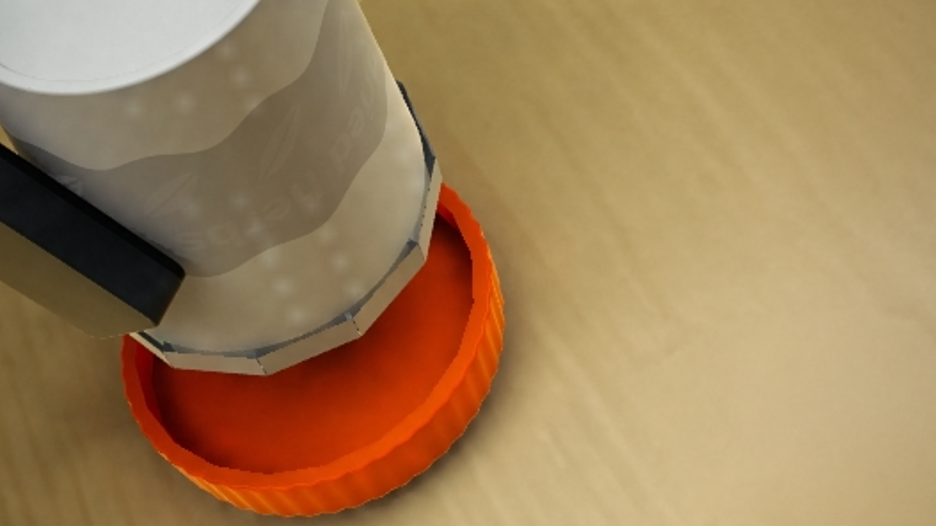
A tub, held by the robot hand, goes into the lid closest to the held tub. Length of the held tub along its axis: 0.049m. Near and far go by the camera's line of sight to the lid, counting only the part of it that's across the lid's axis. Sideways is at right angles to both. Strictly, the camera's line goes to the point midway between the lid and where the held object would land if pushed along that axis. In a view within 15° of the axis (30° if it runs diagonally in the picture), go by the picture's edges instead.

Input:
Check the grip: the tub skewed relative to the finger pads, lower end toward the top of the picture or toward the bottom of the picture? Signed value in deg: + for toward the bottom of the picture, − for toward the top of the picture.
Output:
1

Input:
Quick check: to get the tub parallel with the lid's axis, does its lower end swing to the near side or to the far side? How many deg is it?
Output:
6° to the near side

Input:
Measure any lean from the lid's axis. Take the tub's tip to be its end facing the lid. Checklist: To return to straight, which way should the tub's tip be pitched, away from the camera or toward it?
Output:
The tip should be pitched 6° toward the camera.

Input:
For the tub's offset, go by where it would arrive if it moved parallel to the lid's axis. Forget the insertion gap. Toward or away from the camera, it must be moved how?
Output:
Toward the camera

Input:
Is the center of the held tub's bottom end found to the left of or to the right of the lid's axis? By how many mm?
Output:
2.9 mm right

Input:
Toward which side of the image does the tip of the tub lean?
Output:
Left
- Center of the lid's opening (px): (299, 310)
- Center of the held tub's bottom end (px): (260, 210)
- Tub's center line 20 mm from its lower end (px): (209, 116)
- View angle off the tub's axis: 36°
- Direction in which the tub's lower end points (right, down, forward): [0.22, 0.43, 0.88]
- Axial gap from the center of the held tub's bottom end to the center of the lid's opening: 15.4 mm
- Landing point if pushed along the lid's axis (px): (304, 277)
